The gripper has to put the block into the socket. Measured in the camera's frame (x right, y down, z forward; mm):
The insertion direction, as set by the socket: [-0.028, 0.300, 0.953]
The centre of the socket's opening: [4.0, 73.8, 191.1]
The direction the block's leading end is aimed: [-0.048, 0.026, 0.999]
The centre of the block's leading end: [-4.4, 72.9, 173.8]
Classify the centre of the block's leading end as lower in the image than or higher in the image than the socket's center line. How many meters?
lower, 0.0044 m

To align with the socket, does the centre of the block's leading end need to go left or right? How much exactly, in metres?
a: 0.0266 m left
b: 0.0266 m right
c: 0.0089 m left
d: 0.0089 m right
d

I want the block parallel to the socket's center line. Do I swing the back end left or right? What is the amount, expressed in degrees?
left, 1.2°

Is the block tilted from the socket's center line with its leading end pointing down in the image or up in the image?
up
